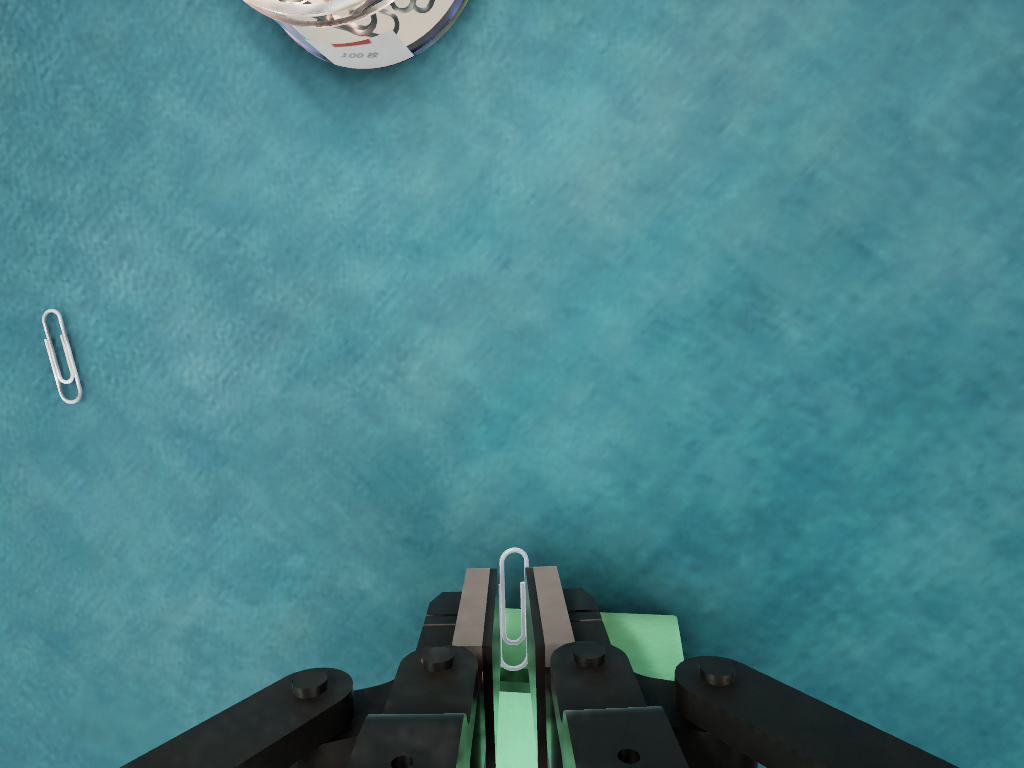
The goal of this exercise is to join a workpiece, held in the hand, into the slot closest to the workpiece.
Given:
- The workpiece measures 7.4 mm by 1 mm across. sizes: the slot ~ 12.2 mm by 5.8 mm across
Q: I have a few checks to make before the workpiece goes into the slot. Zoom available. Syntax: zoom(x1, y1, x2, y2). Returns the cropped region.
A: zoom(440, 510, 660, 730)
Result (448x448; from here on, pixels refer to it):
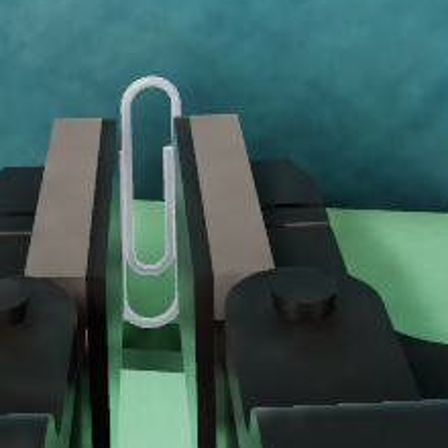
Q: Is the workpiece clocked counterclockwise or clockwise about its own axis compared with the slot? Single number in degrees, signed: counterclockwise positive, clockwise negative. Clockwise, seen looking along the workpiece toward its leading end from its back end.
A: +18
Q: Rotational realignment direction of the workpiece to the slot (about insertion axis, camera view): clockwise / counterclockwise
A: clockwise
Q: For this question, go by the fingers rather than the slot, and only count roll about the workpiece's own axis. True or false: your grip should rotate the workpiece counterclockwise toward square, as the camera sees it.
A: False
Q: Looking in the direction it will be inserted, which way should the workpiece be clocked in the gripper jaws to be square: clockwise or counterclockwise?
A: Clockwise
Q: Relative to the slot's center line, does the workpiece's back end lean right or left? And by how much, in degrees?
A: 0°
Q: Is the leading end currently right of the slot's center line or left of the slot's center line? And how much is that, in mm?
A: Left, 0.2 mm
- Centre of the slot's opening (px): [154, 335]
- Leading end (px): [152, 327]
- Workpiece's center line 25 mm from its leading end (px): [146, 104]
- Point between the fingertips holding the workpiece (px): [149, 234]
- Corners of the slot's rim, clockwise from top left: [104, 319], [213, 325], [207, 353], [93, 346]
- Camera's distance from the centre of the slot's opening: 16.6 cm
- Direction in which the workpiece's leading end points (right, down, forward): [0.03, 0.99, 0.11]
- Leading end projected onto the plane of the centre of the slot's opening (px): [152, 334]
